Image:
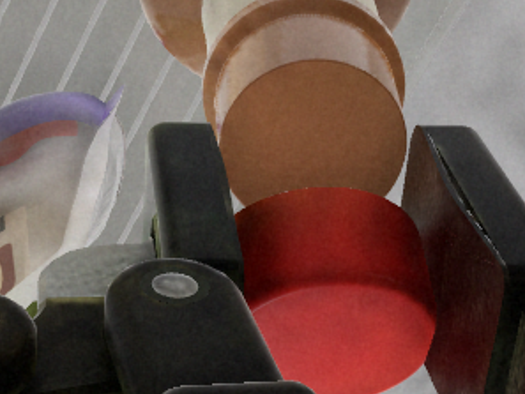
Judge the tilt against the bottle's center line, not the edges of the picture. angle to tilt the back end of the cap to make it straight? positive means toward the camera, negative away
+25°
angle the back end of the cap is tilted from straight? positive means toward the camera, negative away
-25°
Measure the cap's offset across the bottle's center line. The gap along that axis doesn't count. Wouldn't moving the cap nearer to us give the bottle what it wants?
Yes
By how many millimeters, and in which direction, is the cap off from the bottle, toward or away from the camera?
6.6 mm away from the camera
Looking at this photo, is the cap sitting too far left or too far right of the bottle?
It's sitting too far left.
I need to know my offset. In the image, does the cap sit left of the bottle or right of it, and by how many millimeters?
Left of it, 1.7 mm
